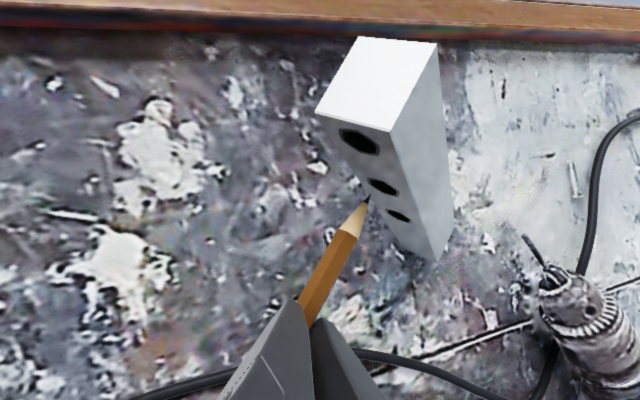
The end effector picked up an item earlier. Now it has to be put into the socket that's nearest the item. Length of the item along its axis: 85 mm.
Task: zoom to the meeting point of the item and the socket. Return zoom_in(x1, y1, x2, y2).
zoom_in(240, 100, 430, 290)
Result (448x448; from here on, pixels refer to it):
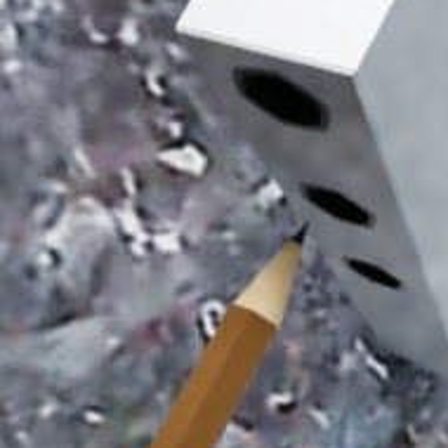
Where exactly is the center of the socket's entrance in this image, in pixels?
(337, 206)
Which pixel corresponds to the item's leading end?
(309, 219)
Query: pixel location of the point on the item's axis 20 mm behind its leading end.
(235, 353)
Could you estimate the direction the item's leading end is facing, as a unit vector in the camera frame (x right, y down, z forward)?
[0.50, -0.83, 0.25]
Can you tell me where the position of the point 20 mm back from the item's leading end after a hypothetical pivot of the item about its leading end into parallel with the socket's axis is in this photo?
(237, 355)
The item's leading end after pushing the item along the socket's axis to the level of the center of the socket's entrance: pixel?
(330, 179)
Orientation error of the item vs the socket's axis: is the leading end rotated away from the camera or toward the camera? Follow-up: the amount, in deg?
Away, 5°
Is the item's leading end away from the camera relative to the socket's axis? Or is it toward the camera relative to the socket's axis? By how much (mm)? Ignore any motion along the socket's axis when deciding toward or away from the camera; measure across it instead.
Toward, 9.5 mm
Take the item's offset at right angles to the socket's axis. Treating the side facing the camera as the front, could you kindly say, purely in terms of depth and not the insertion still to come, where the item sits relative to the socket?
In front of it
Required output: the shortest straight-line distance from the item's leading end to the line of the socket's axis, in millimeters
9.8 mm
